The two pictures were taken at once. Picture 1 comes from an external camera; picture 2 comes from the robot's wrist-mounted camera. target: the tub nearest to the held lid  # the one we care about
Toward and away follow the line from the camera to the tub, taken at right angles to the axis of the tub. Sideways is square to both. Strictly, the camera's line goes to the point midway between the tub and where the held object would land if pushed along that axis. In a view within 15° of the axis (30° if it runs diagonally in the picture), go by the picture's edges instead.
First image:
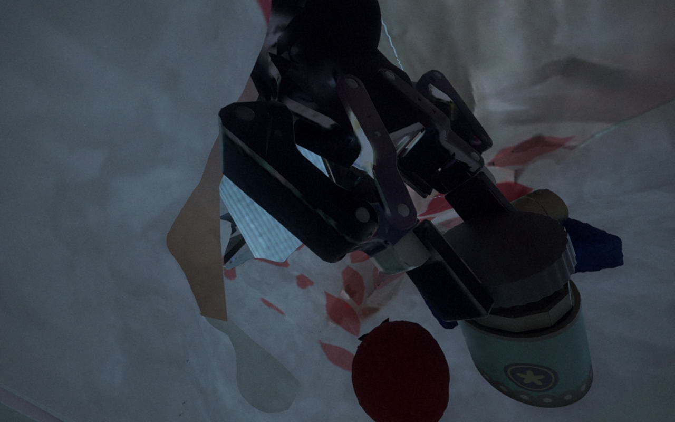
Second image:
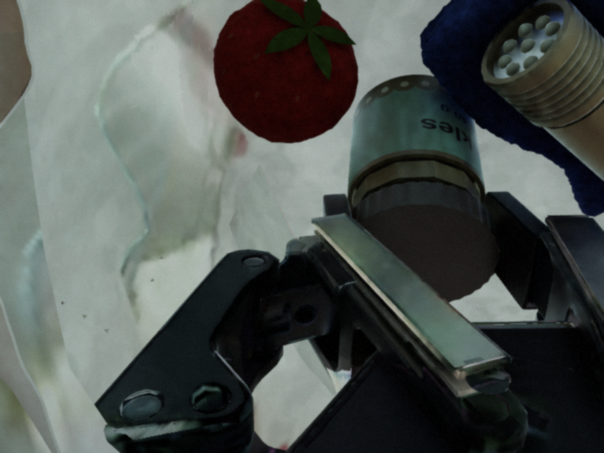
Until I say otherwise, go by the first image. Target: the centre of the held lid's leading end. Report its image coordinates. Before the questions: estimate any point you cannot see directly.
[495, 261]

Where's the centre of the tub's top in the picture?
[501, 276]

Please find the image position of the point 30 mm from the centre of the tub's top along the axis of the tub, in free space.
[484, 217]

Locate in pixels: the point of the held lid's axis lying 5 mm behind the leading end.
[491, 252]

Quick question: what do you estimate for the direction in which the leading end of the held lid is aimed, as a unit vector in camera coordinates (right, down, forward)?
[0.51, 0.83, 0.23]

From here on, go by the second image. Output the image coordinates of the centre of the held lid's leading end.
[417, 237]

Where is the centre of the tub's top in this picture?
[415, 220]

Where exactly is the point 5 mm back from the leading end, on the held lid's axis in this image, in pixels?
[417, 249]

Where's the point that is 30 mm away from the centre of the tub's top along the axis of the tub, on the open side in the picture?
[418, 298]

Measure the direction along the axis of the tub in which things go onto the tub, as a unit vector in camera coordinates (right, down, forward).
[0.11, -0.78, 0.61]

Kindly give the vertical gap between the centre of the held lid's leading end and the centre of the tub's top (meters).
0.0077

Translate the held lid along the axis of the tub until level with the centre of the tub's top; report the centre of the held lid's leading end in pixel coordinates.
[416, 219]

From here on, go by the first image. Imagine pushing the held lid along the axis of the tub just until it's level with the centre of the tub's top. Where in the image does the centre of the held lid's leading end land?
[499, 275]

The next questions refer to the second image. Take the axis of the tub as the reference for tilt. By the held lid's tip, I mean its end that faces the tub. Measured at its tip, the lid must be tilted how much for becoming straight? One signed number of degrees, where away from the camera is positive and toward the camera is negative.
-6.3°

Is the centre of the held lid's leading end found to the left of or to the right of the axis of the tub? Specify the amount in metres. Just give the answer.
0.0003 m right

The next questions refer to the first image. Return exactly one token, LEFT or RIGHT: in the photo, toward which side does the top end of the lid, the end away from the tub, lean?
LEFT

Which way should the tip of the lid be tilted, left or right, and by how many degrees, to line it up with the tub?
Left, 6.2 degrees
